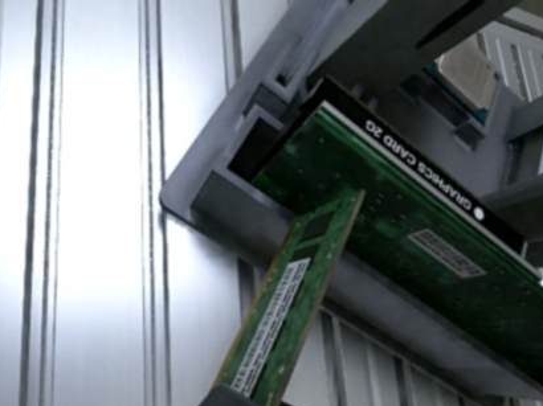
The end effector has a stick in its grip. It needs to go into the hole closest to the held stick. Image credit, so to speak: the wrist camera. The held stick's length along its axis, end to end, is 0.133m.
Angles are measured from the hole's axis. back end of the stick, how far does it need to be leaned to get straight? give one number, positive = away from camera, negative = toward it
+2°
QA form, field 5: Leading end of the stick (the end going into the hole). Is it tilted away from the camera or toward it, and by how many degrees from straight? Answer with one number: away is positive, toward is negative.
2°
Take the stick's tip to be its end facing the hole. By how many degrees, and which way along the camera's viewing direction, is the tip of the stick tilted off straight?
2° away from the camera
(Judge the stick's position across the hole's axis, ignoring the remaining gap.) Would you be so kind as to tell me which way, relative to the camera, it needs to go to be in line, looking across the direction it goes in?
Toward the camera
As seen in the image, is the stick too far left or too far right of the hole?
Too far left
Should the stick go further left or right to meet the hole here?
right
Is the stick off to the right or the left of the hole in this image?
The left
